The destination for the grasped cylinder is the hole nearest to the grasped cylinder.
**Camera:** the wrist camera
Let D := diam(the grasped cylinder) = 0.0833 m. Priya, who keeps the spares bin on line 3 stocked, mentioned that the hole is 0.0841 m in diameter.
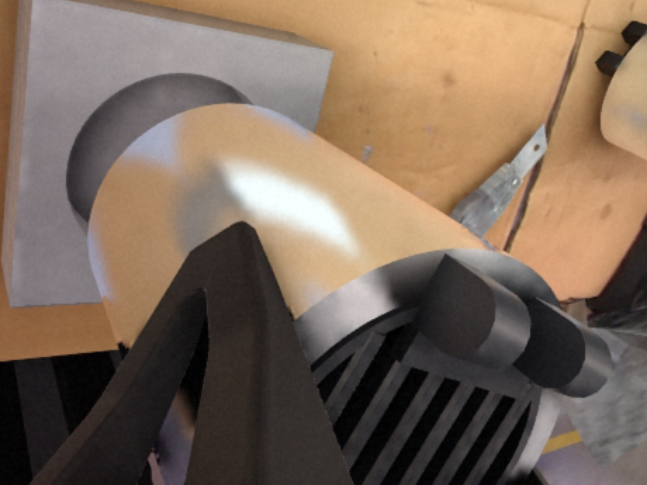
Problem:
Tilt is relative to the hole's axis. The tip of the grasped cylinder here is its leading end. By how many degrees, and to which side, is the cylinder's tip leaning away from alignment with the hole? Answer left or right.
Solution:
2 degrees, right
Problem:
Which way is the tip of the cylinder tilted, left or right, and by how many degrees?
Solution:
Right, 2 degrees
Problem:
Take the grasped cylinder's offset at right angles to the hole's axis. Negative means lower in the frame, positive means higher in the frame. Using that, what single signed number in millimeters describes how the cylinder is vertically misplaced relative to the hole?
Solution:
+6 mm
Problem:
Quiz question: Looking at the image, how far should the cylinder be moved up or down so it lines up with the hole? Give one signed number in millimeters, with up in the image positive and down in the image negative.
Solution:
-6 mm
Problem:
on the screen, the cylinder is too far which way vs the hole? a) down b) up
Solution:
b
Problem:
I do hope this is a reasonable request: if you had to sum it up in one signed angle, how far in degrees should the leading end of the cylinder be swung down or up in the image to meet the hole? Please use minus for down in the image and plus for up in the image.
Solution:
+4°
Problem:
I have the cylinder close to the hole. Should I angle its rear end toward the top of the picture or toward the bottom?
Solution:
Bottom
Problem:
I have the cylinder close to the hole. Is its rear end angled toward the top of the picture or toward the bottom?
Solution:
Top
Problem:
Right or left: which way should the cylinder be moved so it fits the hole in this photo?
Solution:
right
